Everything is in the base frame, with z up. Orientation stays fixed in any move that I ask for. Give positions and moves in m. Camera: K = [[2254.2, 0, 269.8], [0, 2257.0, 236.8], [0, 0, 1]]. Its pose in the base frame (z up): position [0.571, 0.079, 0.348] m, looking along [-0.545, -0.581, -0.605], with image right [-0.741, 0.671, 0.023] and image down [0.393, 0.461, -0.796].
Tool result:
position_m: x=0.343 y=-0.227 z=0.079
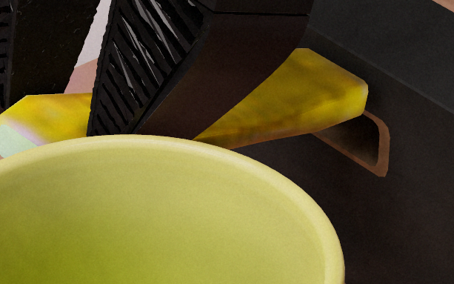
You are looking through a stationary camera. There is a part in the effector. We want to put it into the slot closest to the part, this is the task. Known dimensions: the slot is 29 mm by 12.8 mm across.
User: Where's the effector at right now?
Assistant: x=0.343 y=-0.227 z=0.079
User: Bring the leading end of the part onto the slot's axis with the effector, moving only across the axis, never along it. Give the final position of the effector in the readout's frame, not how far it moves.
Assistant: x=0.343 y=-0.230 z=0.065
